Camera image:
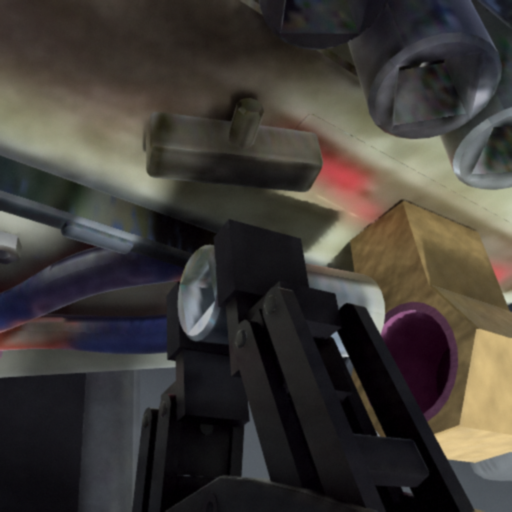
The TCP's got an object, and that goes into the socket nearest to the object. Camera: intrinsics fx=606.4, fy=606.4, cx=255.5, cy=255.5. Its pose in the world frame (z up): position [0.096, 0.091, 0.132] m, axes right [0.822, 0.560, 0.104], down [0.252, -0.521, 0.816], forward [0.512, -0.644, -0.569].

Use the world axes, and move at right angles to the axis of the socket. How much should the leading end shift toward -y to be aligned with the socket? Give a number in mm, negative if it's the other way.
-1.8
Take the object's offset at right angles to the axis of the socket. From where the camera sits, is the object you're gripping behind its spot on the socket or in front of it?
Behind
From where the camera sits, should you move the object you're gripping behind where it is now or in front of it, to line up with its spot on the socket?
In front
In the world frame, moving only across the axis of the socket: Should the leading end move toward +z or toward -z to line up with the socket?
+z
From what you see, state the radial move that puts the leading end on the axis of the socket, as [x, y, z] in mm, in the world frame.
[0.0, 1.8, 11.8]
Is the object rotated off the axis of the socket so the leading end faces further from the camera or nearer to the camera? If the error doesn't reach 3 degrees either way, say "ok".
ok
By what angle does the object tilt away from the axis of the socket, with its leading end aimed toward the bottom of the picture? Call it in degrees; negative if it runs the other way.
-5
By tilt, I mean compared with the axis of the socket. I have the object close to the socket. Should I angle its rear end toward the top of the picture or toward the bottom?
Top
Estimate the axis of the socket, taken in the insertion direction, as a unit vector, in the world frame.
[1.00, 0.00, 0.00]
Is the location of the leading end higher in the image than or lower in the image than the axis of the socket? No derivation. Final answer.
Higher
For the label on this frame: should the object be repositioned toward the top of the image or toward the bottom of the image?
Bottom
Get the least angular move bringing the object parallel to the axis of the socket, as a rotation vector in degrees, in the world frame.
[0, -4, -4]
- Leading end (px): (358, 315)
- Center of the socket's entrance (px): (406, 363)
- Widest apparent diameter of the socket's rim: 110 px
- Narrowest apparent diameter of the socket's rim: 82 px
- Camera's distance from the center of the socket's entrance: 15.7 cm
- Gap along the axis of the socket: 11.3 mm
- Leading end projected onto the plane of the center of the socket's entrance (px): (390, 324)
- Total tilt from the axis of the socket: 5 degrees
